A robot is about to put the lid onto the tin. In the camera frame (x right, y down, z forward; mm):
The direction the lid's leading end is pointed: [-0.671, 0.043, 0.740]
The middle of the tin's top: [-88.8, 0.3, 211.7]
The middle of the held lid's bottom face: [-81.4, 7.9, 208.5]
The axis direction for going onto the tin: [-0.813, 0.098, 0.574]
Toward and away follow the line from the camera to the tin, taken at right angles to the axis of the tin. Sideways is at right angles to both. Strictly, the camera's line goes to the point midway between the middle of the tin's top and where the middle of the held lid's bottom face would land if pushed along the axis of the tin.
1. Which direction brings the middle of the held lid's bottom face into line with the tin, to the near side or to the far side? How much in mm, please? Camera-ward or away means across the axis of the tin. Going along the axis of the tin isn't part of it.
near side, 0.7 mm
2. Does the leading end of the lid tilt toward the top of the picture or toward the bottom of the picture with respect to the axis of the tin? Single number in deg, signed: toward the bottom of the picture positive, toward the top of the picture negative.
-1
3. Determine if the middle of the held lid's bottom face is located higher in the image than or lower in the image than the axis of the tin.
lower
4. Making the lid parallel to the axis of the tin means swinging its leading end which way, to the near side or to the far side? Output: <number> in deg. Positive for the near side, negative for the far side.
13
